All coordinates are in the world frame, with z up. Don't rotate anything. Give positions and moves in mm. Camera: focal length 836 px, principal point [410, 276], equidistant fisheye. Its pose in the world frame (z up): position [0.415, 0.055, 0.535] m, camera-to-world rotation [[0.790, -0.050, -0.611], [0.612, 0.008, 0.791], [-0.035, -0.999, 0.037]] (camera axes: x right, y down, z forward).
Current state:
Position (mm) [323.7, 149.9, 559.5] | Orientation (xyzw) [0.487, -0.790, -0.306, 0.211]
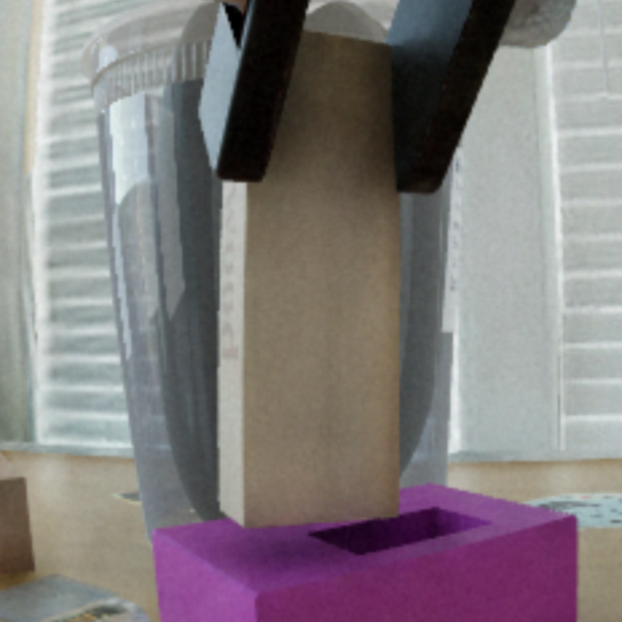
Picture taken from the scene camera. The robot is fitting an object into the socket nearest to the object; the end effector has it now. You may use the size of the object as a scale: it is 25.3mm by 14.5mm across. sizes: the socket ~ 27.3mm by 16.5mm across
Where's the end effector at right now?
[323.7, 149.9, 559.5]
